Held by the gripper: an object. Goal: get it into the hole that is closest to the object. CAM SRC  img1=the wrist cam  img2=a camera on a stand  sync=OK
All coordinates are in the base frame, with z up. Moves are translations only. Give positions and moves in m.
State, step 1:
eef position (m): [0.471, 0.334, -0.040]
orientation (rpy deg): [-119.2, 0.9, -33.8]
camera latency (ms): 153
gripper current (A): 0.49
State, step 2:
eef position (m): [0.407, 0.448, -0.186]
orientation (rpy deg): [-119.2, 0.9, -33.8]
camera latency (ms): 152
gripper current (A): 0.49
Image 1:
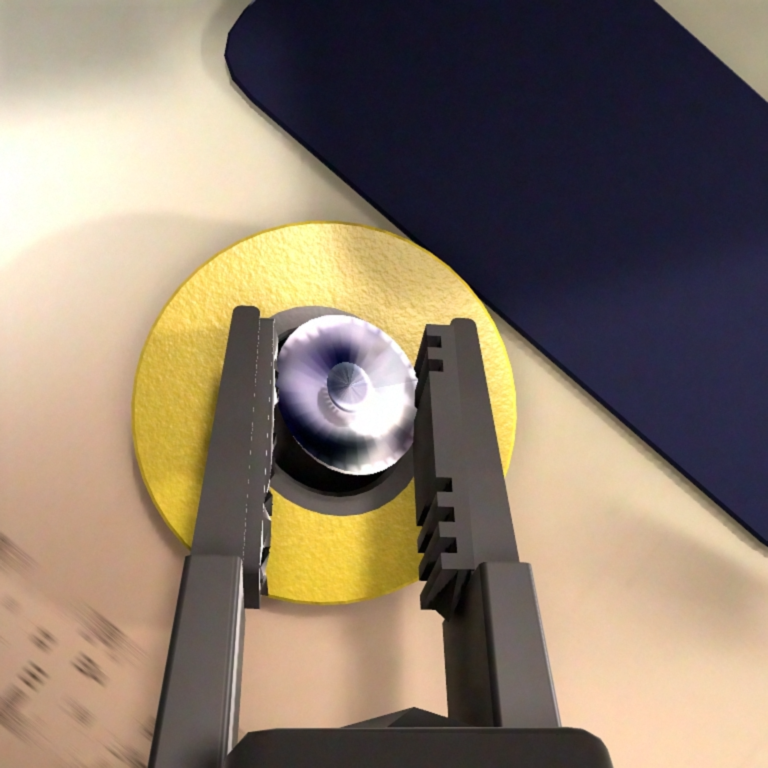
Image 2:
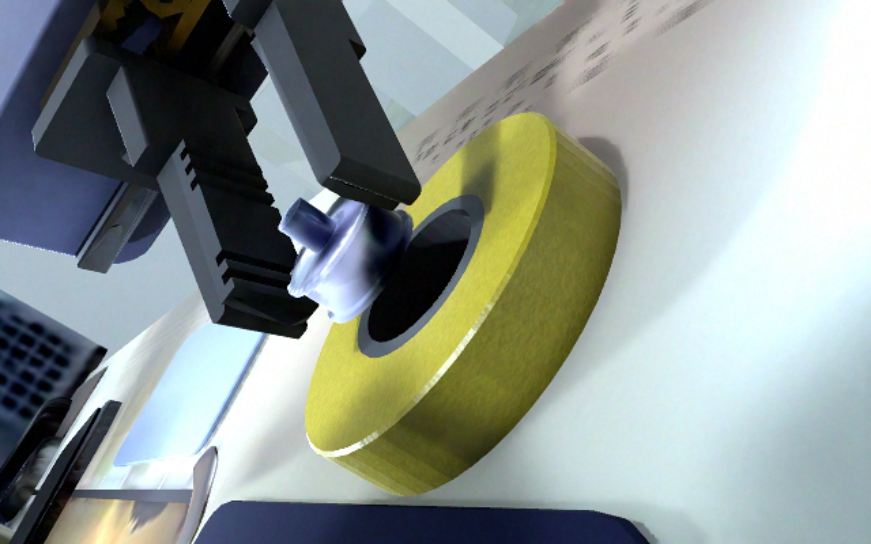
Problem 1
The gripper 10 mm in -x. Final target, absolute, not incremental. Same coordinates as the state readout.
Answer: [0.397, 0.448, -0.186]
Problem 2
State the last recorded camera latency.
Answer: 152 ms
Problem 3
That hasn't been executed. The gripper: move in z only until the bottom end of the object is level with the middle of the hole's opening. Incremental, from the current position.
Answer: [0.000, 0.000, -0.007]
